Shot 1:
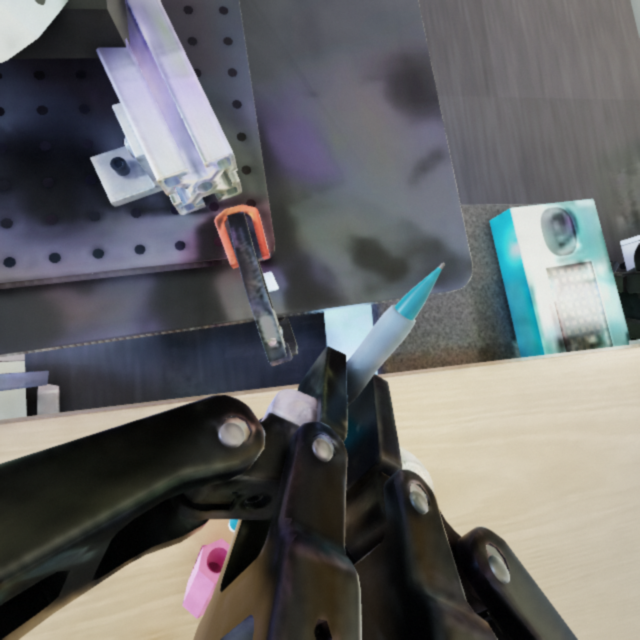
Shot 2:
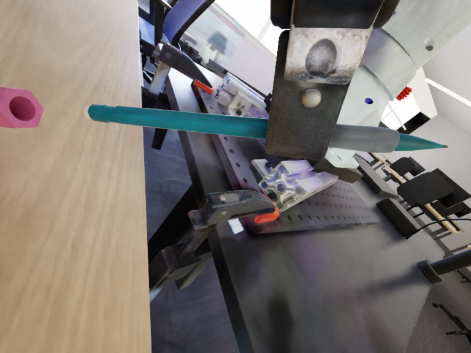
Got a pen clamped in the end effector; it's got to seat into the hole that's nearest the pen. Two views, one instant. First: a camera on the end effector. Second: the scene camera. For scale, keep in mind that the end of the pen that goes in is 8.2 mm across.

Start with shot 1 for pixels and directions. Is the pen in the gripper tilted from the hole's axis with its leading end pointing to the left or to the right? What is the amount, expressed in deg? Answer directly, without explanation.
Left, 8°
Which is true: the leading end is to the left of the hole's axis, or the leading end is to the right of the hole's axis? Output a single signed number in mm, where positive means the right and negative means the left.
-0.1
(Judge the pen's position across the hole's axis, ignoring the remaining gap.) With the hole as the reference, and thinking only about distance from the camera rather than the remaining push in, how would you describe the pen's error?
Closer to the camera than the target
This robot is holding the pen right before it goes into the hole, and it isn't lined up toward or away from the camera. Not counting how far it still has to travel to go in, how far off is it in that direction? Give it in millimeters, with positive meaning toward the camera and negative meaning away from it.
+1.6 mm
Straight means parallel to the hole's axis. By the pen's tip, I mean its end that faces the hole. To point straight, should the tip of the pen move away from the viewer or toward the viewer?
toward
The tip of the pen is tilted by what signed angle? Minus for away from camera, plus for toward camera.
-2°
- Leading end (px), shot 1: (234, 525)
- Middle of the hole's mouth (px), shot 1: (218, 559)
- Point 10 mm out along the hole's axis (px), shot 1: (223, 549)
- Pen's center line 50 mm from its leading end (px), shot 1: (280, 468)
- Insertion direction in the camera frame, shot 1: [-0.39, 0.84, 0.39]
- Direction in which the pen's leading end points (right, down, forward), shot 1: [-0.50, 0.76, 0.42]
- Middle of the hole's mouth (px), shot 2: (23, 108)
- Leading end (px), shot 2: (88, 112)
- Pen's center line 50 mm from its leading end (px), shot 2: (184, 121)
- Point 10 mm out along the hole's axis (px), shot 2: (42, 110)
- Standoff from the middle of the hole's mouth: 34.1 mm
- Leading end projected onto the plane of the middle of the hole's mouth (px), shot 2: (22, 105)
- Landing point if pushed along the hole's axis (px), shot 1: (216, 562)
